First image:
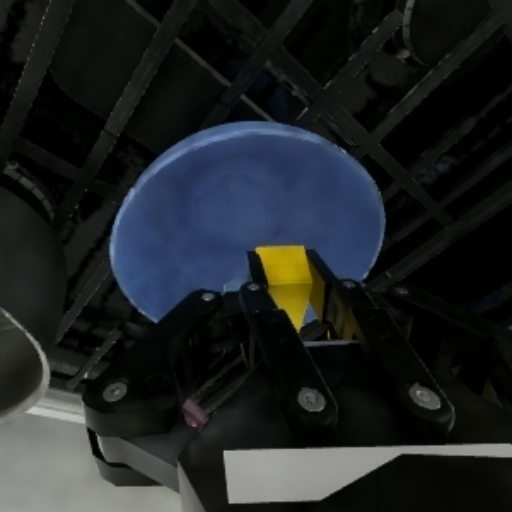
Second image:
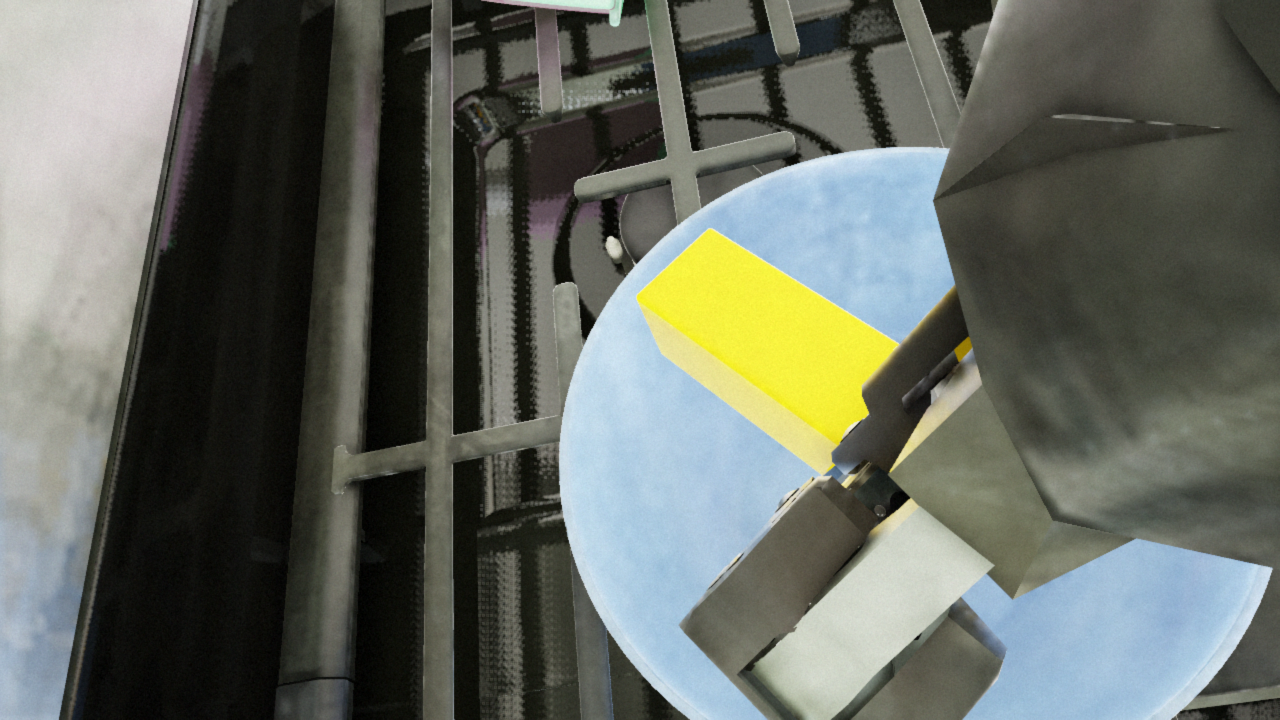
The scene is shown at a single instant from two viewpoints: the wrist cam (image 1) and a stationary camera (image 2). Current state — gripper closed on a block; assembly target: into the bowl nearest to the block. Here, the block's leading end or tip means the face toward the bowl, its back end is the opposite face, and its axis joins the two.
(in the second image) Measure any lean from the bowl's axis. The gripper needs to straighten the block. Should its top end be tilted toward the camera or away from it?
toward
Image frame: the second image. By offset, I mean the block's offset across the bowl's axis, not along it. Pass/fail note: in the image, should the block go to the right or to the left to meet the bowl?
To the right
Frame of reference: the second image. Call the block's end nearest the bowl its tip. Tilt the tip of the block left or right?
Left
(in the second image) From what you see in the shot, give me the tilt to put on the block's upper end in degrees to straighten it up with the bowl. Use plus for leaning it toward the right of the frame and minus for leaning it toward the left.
4°
